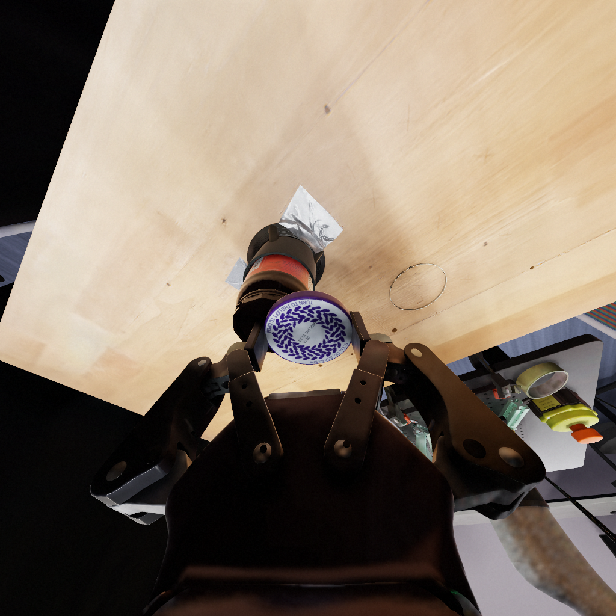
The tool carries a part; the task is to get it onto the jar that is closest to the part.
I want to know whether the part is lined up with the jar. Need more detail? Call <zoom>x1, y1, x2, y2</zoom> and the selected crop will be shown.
<zoom>230, 200, 490, 460</zoom>
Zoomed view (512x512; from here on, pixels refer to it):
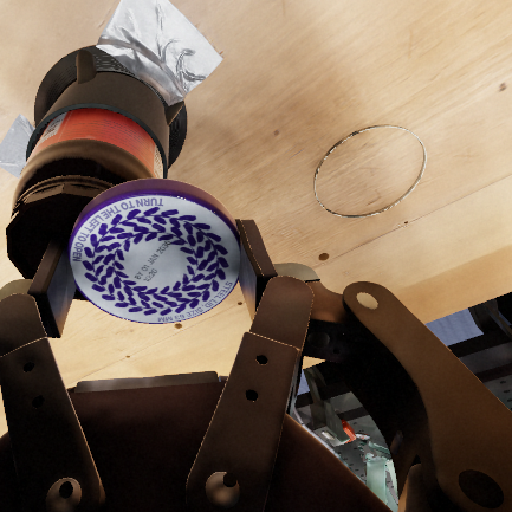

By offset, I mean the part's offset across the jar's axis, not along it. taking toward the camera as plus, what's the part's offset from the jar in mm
+11.8 mm

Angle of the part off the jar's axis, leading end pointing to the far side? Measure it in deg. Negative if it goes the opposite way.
+1

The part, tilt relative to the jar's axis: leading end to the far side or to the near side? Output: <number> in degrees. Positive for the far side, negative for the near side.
+1

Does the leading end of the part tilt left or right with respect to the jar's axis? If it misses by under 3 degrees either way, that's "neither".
neither
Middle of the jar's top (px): (77, 253)
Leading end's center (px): (155, 250)
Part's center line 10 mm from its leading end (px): (155, 267)
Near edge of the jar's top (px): (81, 194)
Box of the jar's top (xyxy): [6, 193, 148, 301]
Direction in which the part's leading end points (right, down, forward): [0.01, -0.57, 0.82]
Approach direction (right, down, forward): [0.01, -0.59, 0.81]
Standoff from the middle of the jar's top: 4.9 mm
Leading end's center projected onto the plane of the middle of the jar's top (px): (155, 241)
